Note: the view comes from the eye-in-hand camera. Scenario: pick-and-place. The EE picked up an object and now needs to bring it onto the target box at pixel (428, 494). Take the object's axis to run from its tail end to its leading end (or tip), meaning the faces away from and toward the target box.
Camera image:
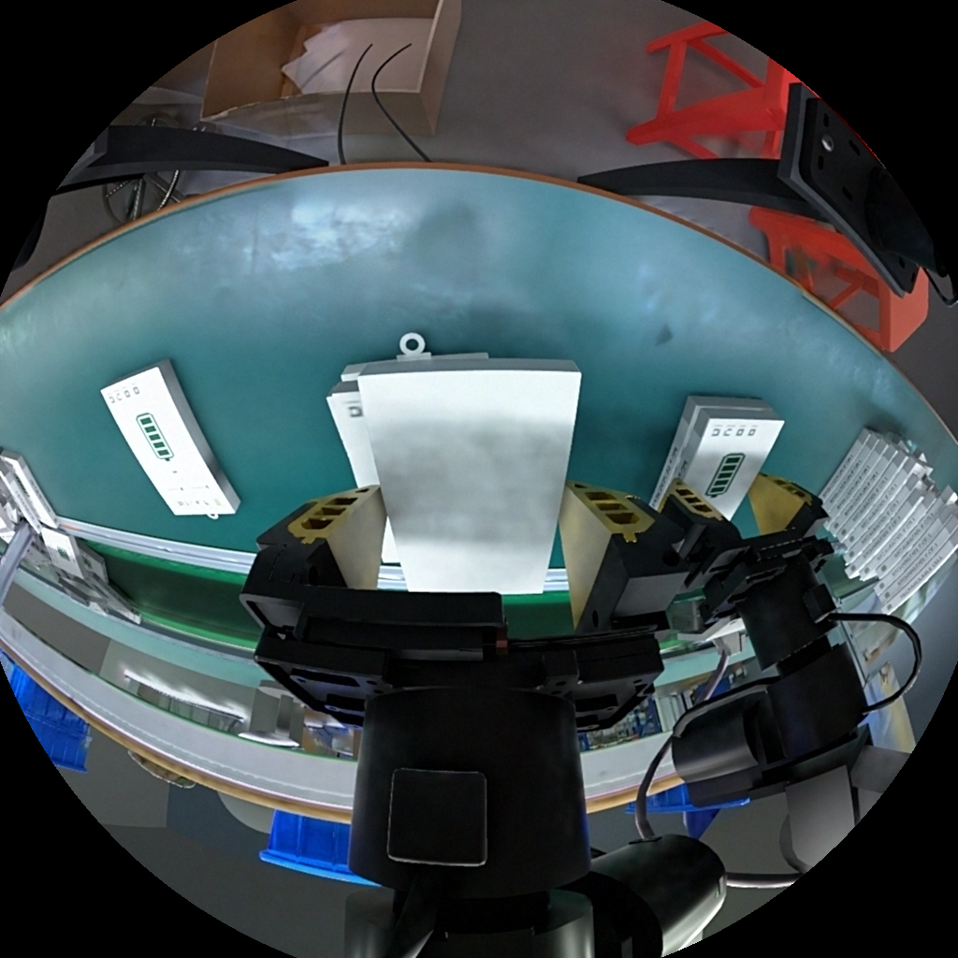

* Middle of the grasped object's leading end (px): [472, 494]
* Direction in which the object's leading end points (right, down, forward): [0.00, -0.62, 0.78]
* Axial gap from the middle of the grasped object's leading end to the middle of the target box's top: 21.3 mm
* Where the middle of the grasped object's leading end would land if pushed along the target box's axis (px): [471, 465]
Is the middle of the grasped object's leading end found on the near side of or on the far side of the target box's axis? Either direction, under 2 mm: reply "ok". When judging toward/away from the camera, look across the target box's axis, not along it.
Near side
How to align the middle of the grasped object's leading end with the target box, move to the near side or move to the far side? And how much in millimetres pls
Far side, 21.7 mm
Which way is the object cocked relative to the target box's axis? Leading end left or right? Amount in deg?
Right, 4 degrees
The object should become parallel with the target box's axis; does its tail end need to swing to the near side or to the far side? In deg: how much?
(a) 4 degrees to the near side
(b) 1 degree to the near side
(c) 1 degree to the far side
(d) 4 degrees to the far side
d
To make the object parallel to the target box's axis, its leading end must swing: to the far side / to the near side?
Near side
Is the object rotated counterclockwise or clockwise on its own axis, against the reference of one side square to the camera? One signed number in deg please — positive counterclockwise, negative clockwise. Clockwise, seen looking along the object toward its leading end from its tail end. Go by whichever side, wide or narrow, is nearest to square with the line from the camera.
3
